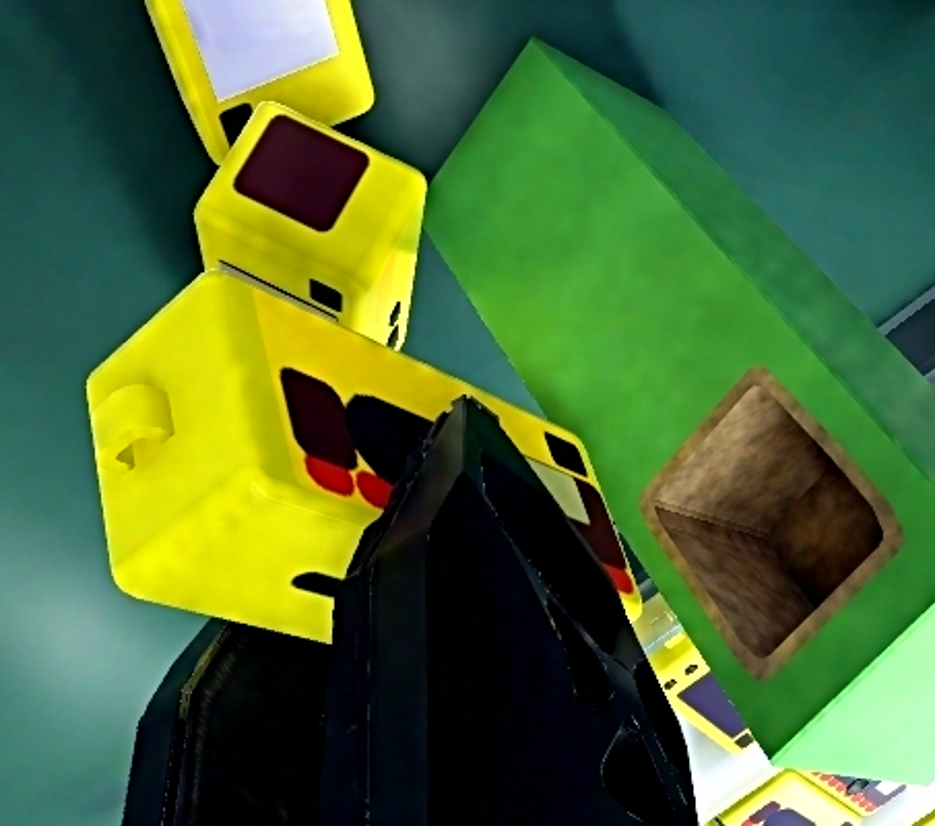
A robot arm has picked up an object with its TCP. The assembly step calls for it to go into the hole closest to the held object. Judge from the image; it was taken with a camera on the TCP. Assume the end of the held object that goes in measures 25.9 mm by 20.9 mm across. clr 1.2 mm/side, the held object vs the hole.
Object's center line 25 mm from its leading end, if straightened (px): [394, 523]
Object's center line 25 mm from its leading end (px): [416, 513]
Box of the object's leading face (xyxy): [465, 433, 653, 692]

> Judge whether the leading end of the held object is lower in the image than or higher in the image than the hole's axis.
Lower

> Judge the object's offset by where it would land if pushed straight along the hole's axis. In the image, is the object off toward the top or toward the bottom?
Bottom

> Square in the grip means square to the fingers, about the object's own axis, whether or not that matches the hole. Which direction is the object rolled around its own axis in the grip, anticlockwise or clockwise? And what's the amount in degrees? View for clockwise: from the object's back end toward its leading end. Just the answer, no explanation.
3° anticlockwise
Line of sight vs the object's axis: 38°
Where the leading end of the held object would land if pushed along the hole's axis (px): [666, 588]

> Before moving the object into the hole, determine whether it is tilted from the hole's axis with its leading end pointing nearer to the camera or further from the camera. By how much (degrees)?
7° further
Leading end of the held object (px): [552, 561]

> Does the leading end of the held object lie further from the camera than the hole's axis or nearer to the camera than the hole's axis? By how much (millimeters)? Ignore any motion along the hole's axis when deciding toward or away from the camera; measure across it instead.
11.5 mm further

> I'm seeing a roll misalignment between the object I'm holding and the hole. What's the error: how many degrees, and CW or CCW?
13° CW
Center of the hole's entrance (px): [759, 516]
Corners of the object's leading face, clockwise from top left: [465, 514], [583, 433], [653, 615], [520, 692]
